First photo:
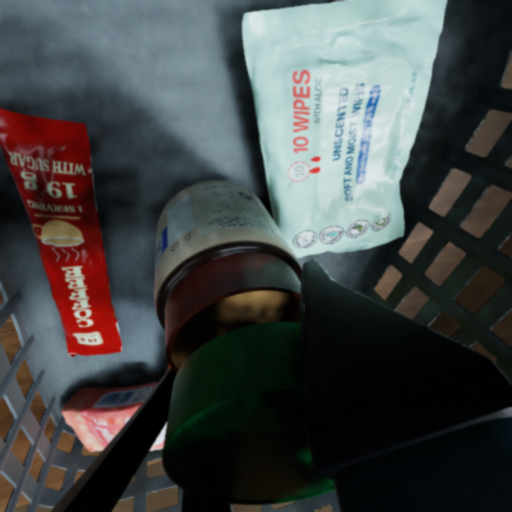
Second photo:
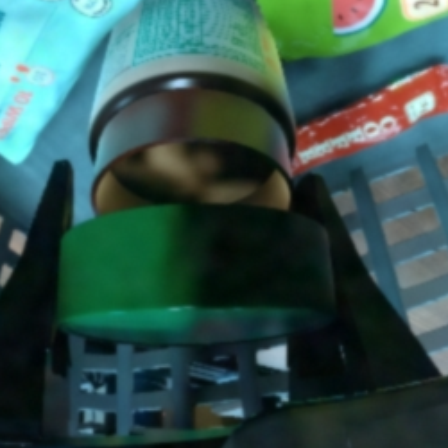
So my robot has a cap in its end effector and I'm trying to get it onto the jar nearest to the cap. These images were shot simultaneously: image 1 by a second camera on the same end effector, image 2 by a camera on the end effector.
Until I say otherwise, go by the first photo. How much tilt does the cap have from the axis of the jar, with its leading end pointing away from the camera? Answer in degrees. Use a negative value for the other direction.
10

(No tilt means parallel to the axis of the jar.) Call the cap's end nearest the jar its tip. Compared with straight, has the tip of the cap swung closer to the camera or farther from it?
farther

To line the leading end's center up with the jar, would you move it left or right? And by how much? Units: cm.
left, 0.38 cm

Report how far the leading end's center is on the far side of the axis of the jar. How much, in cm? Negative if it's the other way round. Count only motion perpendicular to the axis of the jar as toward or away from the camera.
0.51

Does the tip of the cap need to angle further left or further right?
Further left

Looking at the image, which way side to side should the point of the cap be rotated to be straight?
Left

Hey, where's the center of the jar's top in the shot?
[246, 342]

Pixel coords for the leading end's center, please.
[271, 392]

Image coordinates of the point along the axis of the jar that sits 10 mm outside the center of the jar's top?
[252, 365]

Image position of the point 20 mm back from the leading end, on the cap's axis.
[280, 456]

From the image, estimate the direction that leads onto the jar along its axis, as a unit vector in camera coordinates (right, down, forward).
[-0.26, -0.61, 0.75]

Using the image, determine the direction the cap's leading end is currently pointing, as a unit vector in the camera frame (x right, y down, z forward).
[-0.08, -0.51, 0.85]

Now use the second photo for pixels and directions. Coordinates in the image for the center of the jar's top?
[193, 208]

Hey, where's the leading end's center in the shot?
[194, 253]

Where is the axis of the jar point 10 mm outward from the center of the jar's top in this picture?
[193, 237]

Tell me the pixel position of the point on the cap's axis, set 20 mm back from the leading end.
[197, 331]

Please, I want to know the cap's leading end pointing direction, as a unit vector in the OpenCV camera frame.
[-0.05, -0.83, 0.56]

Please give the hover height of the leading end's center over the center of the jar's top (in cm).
1.88 cm

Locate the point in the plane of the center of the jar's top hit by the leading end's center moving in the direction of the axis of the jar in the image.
[193, 195]

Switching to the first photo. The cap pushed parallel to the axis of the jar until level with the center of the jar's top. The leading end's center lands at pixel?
[257, 346]

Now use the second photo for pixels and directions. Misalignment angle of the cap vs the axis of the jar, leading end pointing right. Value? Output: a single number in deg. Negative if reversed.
-1
